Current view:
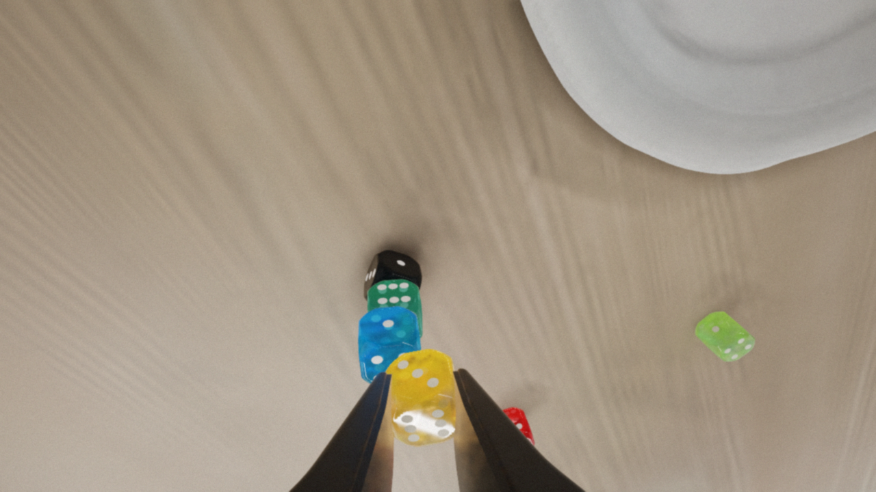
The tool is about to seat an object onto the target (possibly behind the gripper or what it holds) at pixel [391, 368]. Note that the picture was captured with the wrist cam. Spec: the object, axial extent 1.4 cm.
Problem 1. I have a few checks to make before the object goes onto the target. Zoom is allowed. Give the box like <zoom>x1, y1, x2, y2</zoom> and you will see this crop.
<zoom>290, 252, 530, 492</zoom>
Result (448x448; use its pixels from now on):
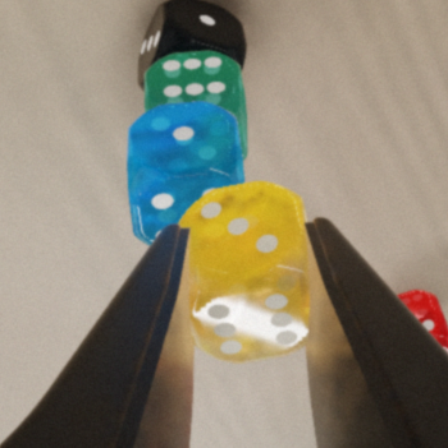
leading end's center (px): (248, 221)
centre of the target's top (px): (189, 216)
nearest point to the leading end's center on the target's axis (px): (190, 230)
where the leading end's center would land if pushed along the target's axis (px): (246, 207)
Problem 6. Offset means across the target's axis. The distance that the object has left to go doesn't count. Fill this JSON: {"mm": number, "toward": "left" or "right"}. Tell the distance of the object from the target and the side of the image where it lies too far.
{"mm": 7, "toward": "right"}
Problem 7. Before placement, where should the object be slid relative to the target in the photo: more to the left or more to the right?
It should be slid more to the left.
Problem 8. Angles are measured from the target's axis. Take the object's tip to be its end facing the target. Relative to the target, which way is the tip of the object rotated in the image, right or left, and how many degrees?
Right, 5 degrees
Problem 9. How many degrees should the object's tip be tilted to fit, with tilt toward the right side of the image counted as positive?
-5°
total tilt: 5°
